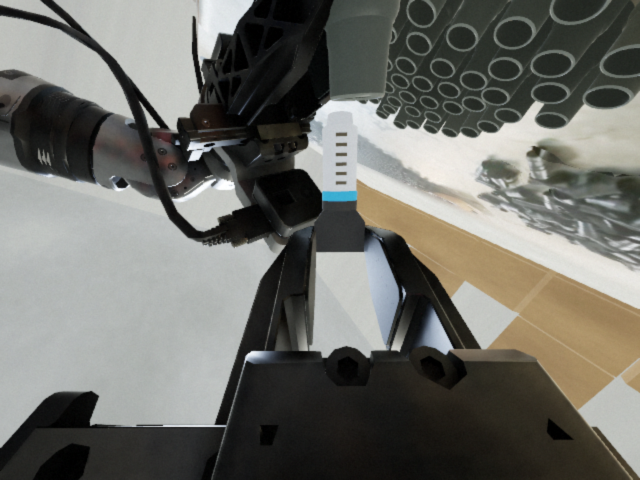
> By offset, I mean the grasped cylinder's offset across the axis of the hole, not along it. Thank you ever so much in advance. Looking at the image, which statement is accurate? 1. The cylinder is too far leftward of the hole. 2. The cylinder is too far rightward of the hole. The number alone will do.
1

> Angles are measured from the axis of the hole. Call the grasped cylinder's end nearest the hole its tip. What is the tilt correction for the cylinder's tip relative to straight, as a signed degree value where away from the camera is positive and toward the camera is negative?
-14°

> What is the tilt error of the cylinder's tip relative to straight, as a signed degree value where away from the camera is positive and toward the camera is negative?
+14°

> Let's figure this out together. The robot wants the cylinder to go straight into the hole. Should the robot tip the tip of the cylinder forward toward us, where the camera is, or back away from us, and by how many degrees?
Forward toward us, 14 degrees.
